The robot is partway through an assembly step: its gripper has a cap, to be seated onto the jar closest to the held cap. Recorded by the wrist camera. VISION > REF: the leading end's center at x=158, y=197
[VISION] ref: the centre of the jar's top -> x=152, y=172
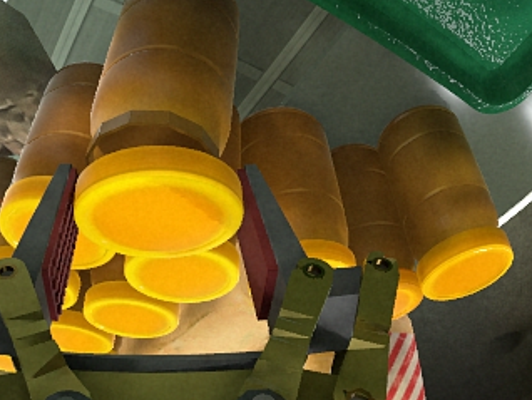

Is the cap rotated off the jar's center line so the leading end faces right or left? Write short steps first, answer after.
Leading end at x=158, y=197
10 mm back along its center line: x=158, y=221
If it were straight, that would be at x=156, y=220
The difference has a component of 2.7 px right
At about 2.94 px/mm, that's 2.7 / 2.94 = 0.9 mm
Its back end leans asin(0.9 / 10) = 5° that way, so its leading end points left
Final answer: left
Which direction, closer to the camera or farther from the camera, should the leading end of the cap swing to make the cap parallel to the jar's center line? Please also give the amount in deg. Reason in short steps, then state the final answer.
If it were straight, the cap would be seen about 51° from end-on
It's seen about 58° from end-on
Its back end leans 58 - 51 = 7° farther from the camera, so its leading end points closer to the camera
Final answer: 7° farther
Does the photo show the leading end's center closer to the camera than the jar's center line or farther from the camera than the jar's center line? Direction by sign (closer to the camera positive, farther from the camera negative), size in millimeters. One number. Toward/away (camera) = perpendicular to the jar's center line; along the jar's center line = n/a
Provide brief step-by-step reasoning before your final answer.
Leading end at x=158, y=197, jar at x=152, y=172
Gap along the axis ≈ 15.9 mm
Pushed straight on, it lands at x=162, y=164
Its miss has a component of 8.7 px closer to the camera
Scale that way ≈ 1.76 px/mm
Offset = 8.7 / 1.76 = 4.9 mm
Final answer: 4.9
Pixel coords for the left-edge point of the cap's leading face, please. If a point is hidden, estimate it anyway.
x=75, y=193
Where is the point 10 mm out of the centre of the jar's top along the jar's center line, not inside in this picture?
x=149, y=192
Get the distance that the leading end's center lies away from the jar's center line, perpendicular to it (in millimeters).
6.0
